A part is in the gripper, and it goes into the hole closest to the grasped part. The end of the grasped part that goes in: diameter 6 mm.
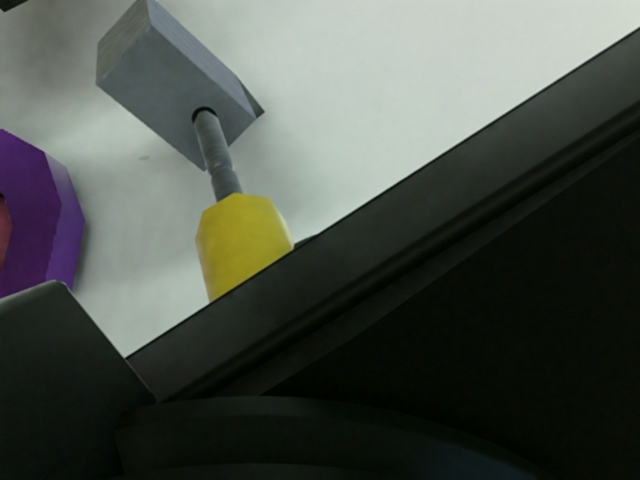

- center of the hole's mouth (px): (204, 118)
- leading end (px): (204, 116)
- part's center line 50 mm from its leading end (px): (242, 236)
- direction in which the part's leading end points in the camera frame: [-0.27, -0.60, 0.75]
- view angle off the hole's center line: 21°
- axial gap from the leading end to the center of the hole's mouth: 17.9 mm
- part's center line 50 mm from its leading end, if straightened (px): (232, 207)
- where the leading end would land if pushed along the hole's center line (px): (196, 93)
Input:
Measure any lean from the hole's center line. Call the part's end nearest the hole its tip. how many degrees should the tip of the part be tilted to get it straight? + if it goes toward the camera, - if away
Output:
-8°
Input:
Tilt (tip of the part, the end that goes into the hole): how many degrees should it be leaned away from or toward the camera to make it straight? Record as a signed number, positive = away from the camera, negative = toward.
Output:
8°
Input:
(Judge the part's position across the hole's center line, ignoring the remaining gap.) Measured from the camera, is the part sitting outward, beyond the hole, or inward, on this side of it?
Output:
Inward
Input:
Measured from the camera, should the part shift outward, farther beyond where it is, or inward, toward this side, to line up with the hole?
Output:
Outward
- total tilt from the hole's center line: 8°
